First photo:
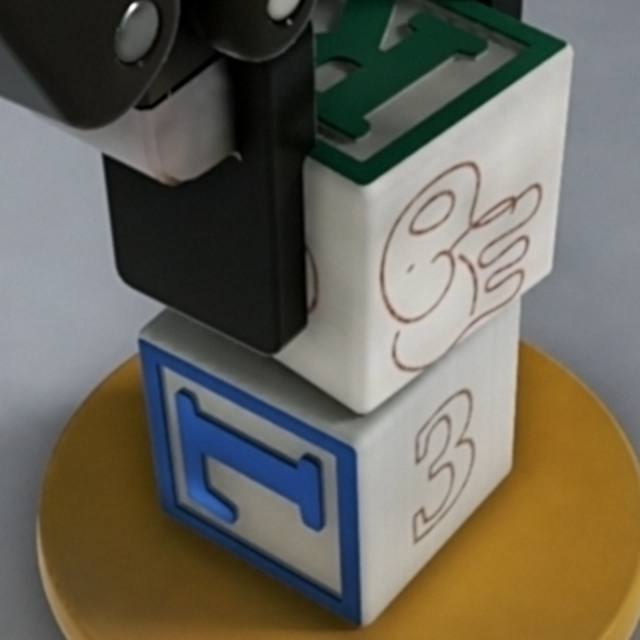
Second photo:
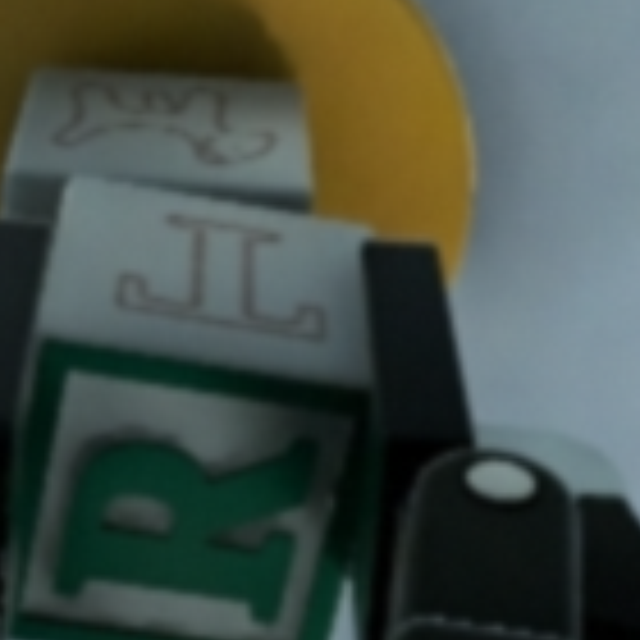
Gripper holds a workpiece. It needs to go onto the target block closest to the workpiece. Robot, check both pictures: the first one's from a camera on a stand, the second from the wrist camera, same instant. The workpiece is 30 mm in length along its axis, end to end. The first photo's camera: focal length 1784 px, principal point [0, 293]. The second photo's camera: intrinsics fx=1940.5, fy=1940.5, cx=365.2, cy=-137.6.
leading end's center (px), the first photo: [353, 280]
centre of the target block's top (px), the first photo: [326, 305]
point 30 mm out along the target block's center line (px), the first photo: [317, 79]
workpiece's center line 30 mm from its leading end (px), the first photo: [354, 56]
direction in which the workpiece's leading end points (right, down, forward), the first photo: [0.13, 0.73, 0.67]
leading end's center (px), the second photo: [194, 333]
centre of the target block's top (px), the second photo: [149, 324]
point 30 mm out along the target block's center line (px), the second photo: [133, 497]
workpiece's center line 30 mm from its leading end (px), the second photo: [185, 516]
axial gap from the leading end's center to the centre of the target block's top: 1 mm
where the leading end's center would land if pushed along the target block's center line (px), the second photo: [194, 330]
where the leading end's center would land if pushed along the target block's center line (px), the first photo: [354, 284]
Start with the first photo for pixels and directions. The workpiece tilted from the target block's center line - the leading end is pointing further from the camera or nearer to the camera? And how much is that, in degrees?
further, 1°
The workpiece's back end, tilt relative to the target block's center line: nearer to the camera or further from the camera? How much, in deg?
nearer, 1°
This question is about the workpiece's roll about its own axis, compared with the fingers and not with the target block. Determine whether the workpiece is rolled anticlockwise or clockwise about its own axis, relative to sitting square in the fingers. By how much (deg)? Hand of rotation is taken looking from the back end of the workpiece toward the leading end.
clockwise, 7°
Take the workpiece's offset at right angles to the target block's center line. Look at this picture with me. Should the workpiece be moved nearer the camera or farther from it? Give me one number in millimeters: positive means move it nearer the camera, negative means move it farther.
+3 mm
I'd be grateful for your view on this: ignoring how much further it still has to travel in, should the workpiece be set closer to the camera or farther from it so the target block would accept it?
closer
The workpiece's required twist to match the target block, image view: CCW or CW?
CCW
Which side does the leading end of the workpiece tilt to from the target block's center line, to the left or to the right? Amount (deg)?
left, 1°
